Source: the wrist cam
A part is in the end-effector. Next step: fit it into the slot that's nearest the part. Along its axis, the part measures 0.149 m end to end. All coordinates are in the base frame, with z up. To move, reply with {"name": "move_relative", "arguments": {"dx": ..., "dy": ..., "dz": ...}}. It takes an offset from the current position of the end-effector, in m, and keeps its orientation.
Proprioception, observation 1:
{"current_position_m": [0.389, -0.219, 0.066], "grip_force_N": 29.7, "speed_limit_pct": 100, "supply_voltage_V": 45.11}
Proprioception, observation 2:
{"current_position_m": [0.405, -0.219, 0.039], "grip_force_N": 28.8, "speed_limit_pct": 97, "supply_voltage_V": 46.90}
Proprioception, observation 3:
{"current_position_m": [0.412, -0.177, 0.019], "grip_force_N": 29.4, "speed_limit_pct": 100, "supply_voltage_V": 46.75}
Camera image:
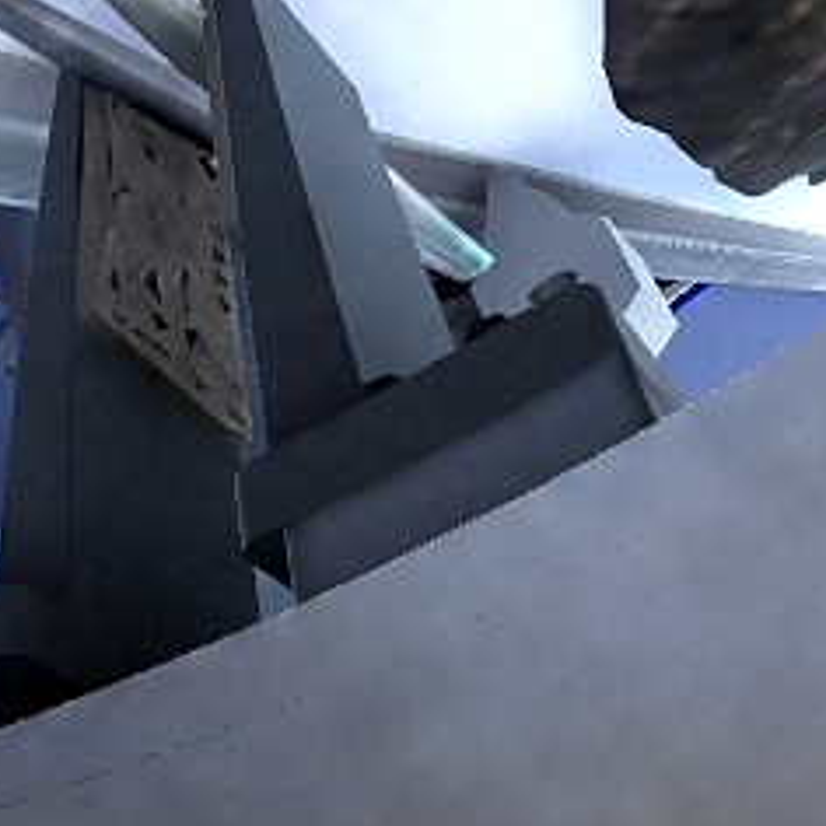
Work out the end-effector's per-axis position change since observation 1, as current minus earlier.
[0.023, 0.042, -0.047]
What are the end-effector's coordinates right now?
[0.412, -0.177, 0.019]
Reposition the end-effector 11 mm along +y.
{"name": "move_relative", "arguments": {"dx": 0.000, "dy": 0.011, "dz": 0.000}}
